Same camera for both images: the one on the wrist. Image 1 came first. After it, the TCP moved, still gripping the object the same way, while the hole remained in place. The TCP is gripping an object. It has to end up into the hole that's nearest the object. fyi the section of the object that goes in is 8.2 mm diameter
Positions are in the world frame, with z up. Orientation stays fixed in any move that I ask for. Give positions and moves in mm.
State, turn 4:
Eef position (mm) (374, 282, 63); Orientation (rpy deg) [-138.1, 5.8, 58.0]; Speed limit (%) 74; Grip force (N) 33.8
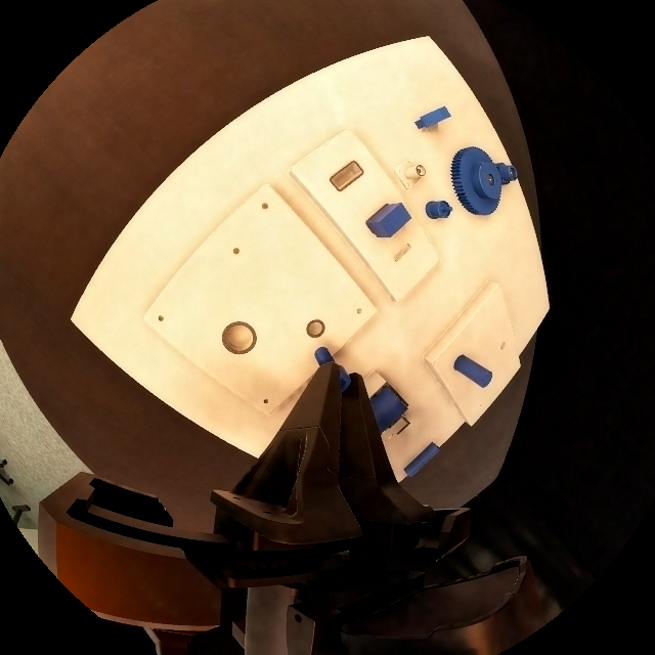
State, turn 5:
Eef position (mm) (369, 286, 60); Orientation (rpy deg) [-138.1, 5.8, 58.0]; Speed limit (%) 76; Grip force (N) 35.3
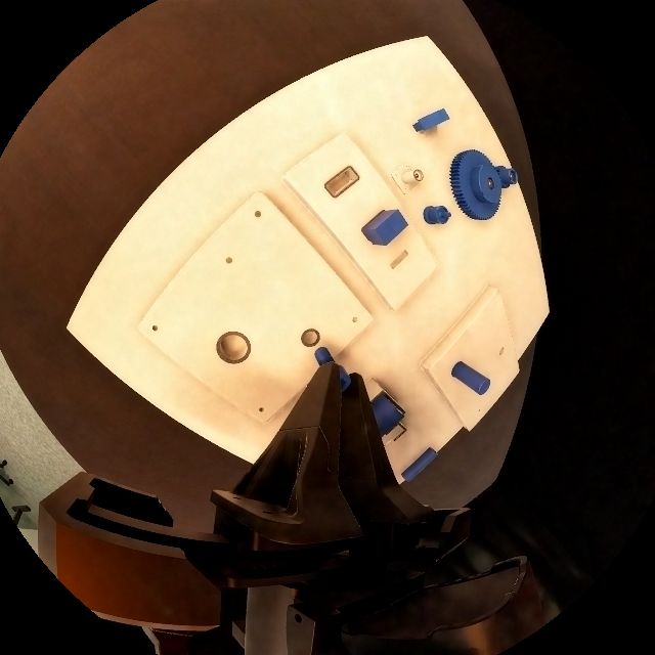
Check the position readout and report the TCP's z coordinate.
60
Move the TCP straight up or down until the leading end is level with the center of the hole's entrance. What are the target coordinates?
(369, 286, 37)
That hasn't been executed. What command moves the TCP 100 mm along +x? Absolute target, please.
(469, 286, 60)
